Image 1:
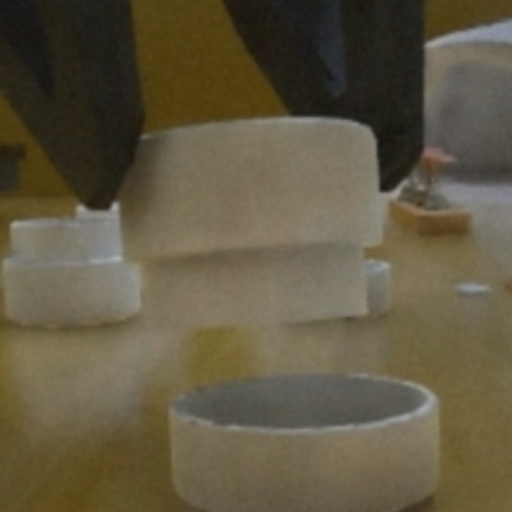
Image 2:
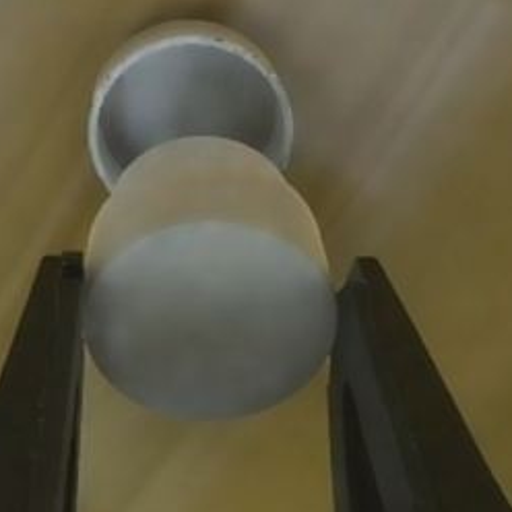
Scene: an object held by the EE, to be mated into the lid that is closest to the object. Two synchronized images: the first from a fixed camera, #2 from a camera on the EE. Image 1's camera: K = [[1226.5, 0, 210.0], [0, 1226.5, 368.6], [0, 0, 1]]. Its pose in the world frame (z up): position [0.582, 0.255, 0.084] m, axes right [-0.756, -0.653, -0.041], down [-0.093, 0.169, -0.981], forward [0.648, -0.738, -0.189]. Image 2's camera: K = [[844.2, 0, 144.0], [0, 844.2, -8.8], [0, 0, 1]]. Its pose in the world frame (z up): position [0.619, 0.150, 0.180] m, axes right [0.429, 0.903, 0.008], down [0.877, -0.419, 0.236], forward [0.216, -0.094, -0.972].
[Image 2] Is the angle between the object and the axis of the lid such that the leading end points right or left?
right
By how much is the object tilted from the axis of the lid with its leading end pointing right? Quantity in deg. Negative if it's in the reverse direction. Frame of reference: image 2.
+2.4
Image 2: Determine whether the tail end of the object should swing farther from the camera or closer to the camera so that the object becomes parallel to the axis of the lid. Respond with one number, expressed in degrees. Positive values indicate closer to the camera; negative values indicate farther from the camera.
+7.5
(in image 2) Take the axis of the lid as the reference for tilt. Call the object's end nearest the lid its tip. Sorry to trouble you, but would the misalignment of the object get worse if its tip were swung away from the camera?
No
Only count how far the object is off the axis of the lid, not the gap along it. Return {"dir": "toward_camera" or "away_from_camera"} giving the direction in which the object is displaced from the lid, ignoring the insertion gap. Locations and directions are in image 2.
{"dir": "away_from_camera"}
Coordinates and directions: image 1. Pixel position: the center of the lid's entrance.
(302, 399)
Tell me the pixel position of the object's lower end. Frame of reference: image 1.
(257, 322)
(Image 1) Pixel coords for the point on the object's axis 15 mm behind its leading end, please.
(248, 207)
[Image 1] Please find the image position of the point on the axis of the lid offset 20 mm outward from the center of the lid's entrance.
(298, 240)
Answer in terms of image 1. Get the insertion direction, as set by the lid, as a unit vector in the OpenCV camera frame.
[0.04, 0.98, 0.19]
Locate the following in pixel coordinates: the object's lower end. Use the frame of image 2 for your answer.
(200, 216)
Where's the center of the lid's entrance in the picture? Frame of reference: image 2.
(190, 134)
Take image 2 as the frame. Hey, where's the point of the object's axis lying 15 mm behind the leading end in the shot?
(206, 281)
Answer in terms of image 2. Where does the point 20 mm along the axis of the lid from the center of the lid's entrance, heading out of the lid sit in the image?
(199, 191)
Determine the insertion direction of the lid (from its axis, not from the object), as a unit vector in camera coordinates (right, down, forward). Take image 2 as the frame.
[-0.01, -0.24, 0.97]
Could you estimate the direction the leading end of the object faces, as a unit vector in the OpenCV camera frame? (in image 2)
[0.01, -0.36, 0.93]
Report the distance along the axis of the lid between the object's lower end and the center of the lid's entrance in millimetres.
8.7 mm
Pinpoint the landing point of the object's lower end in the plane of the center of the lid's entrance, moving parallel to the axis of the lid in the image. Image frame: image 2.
(197, 190)
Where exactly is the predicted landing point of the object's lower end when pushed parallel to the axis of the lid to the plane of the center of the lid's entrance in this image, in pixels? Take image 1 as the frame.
(259, 386)
